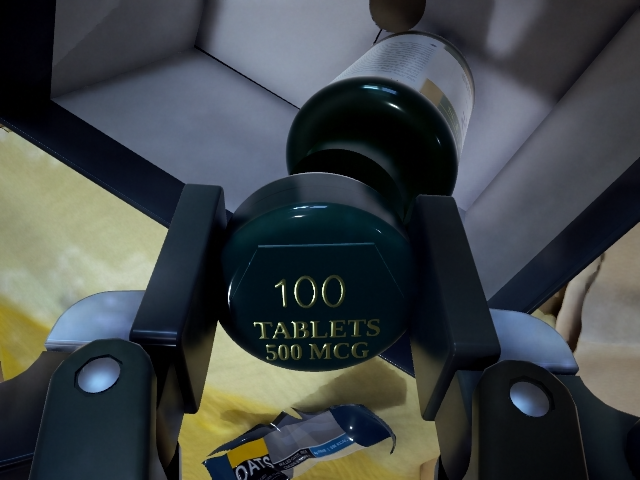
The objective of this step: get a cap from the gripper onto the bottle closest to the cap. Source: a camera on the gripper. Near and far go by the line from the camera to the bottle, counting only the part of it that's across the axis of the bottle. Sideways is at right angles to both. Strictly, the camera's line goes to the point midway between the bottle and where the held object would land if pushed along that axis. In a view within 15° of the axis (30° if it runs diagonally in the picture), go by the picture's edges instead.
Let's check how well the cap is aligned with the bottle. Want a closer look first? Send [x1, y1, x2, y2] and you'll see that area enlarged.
[220, 70, 520, 370]
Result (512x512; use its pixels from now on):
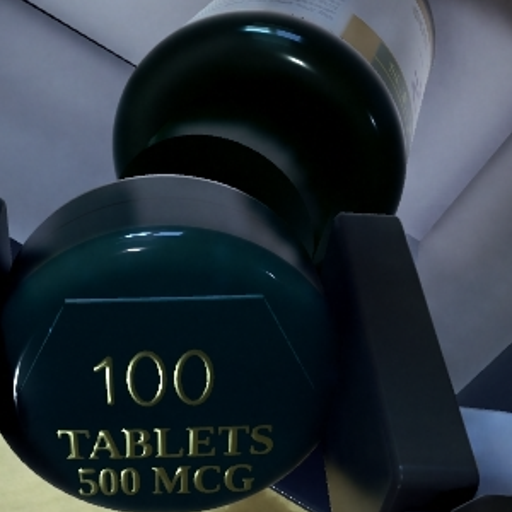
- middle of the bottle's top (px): [208, 234]
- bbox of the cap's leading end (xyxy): [3, 172, 320, 435]
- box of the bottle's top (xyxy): [109, 135, 313, 322]
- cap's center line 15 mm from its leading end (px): [166, 394]
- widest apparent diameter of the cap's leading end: 317 px
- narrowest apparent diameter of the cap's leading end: 263 px
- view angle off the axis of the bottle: 33 deg
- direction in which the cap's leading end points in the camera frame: [-0.03, -0.53, 0.85]

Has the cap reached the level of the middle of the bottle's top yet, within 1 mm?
no
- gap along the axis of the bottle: 21.1 mm
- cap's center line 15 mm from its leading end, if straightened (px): [117, 392]
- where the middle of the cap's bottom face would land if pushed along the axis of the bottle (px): [211, 237]

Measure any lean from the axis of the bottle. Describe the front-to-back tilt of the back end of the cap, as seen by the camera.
Leaning toward the camera

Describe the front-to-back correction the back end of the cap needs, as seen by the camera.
Leaning away from the camera

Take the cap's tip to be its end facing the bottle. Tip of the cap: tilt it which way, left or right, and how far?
18° to the right

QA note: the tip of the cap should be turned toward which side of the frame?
Right
